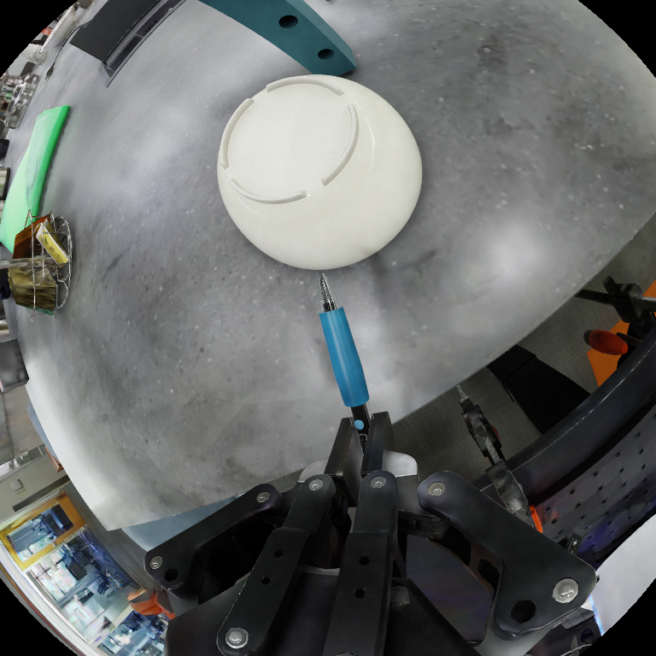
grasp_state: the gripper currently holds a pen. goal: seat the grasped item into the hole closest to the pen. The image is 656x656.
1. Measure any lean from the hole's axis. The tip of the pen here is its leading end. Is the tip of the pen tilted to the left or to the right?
The tip is tilted to the left.
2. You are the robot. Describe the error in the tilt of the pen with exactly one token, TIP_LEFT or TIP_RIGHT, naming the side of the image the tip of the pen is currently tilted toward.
TIP_LEFT
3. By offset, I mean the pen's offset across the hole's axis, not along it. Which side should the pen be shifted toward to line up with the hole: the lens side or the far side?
the far side
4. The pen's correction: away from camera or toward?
Away from the camera.
